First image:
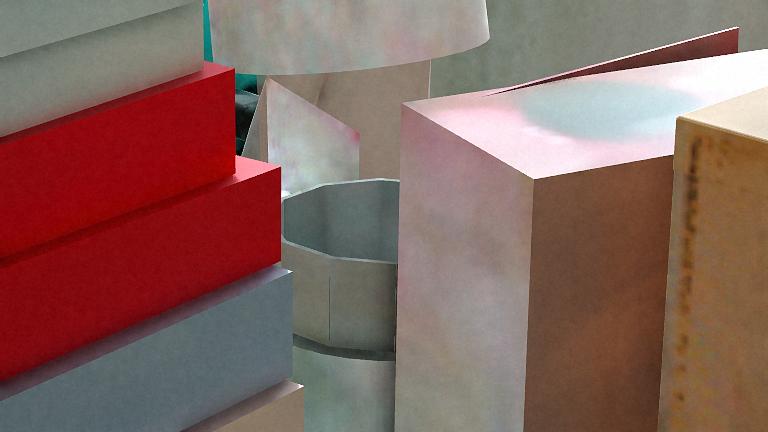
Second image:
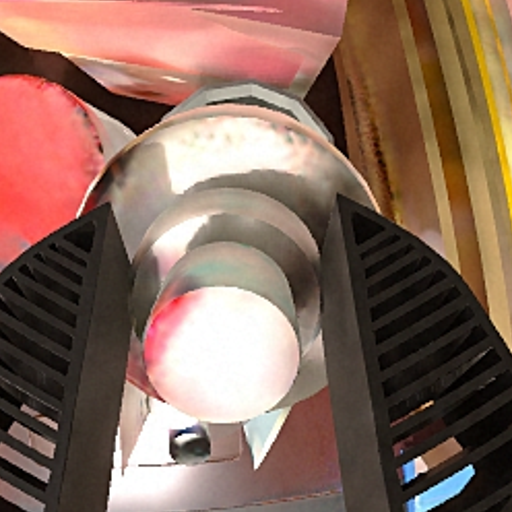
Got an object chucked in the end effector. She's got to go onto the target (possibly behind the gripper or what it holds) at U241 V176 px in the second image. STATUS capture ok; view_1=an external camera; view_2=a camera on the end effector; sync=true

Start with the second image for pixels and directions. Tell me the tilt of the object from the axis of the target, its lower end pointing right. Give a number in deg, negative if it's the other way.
0.0

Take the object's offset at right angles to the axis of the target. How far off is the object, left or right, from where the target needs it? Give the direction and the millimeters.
2.2 mm left

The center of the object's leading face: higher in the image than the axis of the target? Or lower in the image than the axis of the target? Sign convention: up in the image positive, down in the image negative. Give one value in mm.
-16.0

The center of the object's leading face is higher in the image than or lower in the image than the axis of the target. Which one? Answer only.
lower

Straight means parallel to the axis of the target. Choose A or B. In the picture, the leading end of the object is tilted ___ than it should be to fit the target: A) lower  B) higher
B

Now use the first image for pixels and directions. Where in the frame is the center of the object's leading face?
(351, 50)

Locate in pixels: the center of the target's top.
(387, 218)

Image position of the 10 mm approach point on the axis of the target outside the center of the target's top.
(388, 176)

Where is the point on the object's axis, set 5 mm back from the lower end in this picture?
(349, 27)

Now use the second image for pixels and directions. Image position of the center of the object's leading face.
(230, 246)

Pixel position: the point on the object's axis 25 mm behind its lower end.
(227, 283)

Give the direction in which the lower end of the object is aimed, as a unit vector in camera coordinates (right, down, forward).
[0.03, -0.06, 1.00]

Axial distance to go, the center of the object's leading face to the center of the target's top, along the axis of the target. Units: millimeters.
34.8 mm

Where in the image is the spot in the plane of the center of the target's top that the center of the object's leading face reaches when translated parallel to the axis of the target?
(233, 234)

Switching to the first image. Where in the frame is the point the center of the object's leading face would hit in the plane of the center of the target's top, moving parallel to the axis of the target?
(349, 197)

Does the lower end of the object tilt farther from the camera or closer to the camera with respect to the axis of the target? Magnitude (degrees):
7.9° closer

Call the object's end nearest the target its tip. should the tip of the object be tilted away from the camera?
yes
